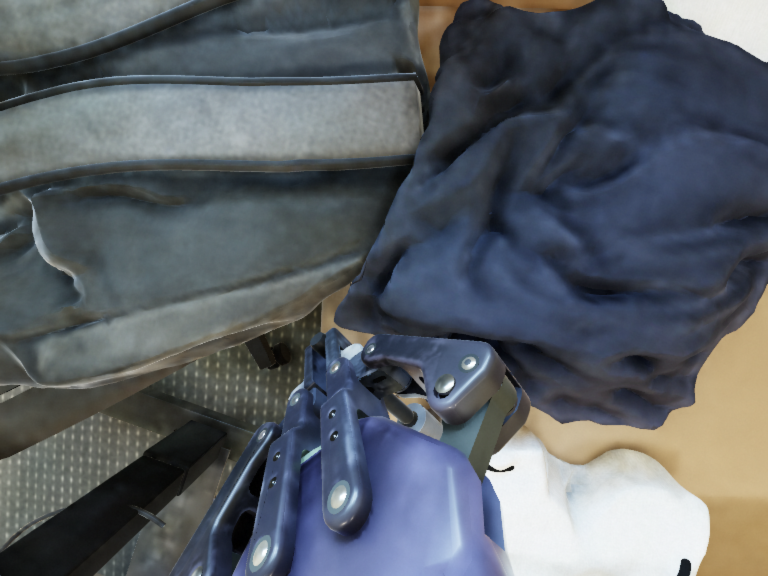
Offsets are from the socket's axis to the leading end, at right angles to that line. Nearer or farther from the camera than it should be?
nearer
